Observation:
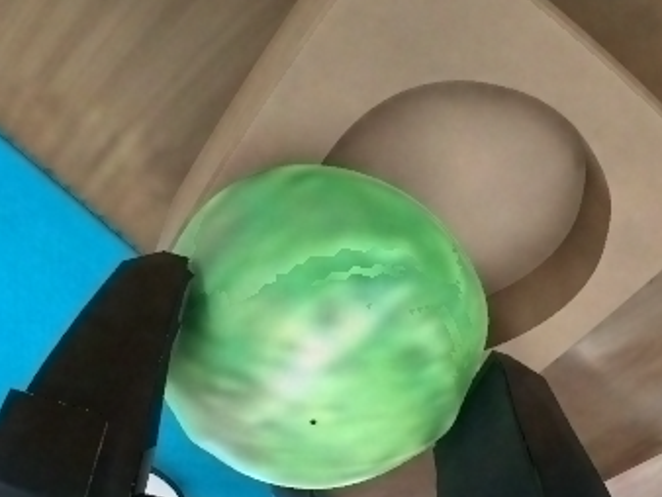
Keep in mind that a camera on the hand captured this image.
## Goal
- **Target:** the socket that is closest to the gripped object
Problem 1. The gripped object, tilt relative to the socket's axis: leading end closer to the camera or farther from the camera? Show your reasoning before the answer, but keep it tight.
Leading end at (316, 323)
20 mm back along its center line: (316, 393)
If it were straight, that would be at (315, 406)
The difference has a component of 11.8 px closer to the camera
At about 3.84 px/mm, that's 11.8 / 3.84 = 3.1 mm
Its back end leans asin(3.1 / 20) = 9° that way, so its leading end points farther from the camera
So: Farther
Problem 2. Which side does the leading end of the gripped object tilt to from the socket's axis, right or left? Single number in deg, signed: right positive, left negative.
-2
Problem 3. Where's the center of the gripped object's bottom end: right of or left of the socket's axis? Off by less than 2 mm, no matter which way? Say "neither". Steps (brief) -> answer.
Leading end at (316, 323), socket at (455, 239)
Gap along the axis ≈ 11.4 mm
Pushed straight in, it lands at (317, 283)
Its miss has a component of 142.5 px left
Scale that way ≈ 5.09 px/mm
Offset = 142.5 / 5.09 = 28.0 mm
So: Left
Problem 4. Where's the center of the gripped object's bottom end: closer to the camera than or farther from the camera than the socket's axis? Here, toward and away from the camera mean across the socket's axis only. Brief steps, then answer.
Leading end at (316, 323), socket at (455, 239)
Gap along the axis ≈ 11.4 mm
Pushed straight in, it lands at (317, 283)
Its miss has a component of 30.0 px farther from the camera
Scale that way ≈ 3.94 px/mm
Offset = 30.0 / 3.94 = 7.6 mm
So: Farther
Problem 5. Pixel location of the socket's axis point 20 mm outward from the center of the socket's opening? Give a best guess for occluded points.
(472, 310)
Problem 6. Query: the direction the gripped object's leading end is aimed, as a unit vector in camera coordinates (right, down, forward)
[-0.04, -0.57, 0.82]
